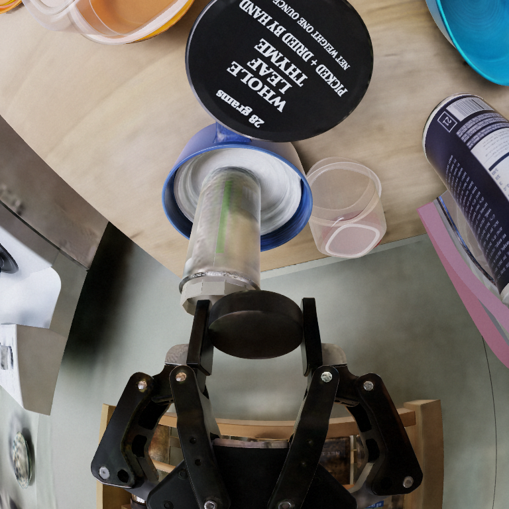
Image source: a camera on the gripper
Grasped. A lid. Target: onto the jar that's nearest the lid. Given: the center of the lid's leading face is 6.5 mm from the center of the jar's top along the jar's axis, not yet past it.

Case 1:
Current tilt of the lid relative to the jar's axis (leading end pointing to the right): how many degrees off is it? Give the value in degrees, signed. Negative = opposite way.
2
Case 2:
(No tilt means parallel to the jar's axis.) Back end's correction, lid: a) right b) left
a
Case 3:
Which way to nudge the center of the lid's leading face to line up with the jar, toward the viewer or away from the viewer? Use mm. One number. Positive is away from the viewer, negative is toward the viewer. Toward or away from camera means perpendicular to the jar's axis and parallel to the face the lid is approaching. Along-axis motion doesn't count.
5
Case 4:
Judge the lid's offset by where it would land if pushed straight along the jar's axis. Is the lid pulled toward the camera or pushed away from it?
pulled
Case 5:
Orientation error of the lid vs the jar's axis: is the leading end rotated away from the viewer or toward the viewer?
Away
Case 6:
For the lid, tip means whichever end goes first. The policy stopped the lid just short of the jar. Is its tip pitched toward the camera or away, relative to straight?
Its tip is pitched away from the camera.
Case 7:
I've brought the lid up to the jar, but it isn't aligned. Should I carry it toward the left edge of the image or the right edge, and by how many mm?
The left edge, 21 mm
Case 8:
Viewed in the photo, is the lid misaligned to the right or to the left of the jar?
Right
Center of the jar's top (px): (218, 310)
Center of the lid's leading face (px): (256, 319)
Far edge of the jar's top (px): (220, 322)
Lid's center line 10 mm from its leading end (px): (255, 335)
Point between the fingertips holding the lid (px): (256, 303)
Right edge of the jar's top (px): (257, 312)
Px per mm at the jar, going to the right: 1.8
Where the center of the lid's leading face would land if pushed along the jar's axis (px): (256, 308)
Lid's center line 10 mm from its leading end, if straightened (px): (255, 337)
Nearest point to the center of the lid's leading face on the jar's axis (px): (217, 320)
